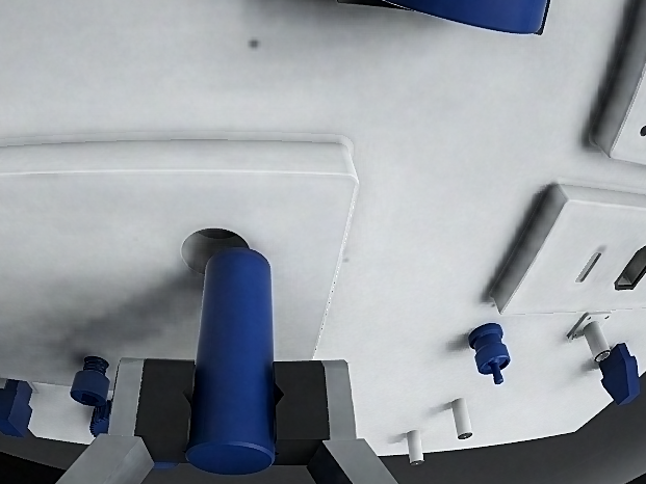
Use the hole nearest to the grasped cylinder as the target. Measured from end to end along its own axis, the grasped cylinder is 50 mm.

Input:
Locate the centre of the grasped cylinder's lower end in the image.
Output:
x=238, y=270

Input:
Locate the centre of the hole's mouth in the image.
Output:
x=215, y=253

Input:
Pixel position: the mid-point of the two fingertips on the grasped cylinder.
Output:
x=233, y=367

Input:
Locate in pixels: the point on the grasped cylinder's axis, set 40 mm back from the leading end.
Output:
x=232, y=414

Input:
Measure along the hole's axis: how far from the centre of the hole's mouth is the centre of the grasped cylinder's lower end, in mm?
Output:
1.8 mm

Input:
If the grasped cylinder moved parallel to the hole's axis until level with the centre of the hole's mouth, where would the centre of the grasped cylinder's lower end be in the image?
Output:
x=238, y=264

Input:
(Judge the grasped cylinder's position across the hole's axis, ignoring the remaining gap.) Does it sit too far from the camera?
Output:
Yes.

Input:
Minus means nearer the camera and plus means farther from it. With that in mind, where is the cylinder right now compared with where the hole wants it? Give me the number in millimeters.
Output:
+3.6 mm

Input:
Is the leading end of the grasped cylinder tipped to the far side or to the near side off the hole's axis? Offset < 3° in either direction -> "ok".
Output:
far side

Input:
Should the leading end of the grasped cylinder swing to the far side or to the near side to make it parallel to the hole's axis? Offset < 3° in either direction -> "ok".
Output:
near side

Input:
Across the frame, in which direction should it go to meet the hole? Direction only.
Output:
left

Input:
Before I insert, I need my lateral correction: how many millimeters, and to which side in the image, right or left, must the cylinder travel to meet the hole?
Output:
5.8 mm, left
